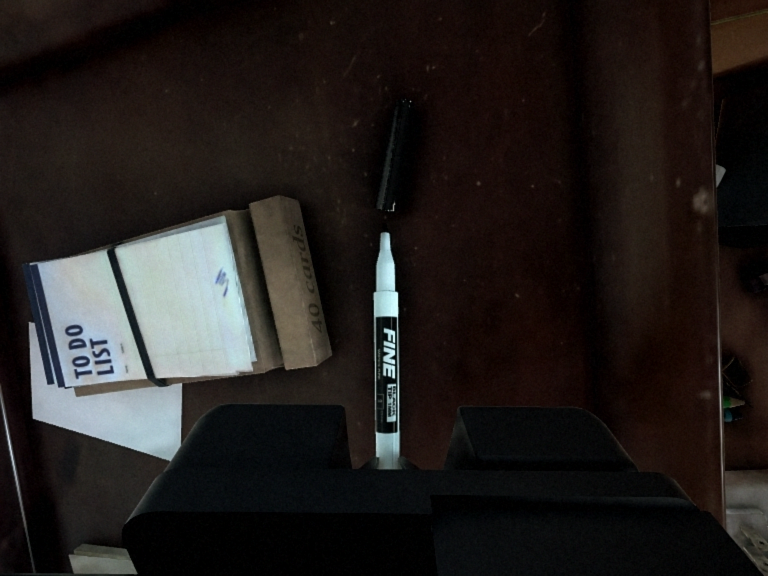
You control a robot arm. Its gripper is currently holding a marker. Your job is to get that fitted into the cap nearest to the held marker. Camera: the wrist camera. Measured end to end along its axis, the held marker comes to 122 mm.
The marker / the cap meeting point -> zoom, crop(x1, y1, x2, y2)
crop(350, 190, 450, 290)
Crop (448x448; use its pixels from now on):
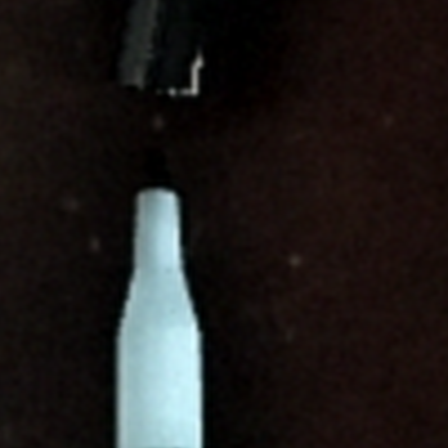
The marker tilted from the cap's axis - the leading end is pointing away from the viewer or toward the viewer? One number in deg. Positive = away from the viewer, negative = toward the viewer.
+20
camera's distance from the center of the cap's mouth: 16.5 cm
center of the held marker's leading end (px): (156, 147)
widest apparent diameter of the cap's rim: 89 px
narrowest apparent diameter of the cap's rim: 4 px
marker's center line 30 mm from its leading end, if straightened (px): (107, 424)
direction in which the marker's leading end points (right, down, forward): [-0.01, -0.99, 0.17]
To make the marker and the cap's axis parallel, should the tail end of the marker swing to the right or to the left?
left
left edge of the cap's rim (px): (117, 86)
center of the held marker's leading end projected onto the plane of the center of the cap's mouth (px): (165, 97)
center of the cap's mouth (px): (161, 94)
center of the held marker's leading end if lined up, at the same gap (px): (152, 146)
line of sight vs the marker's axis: 70 degrees
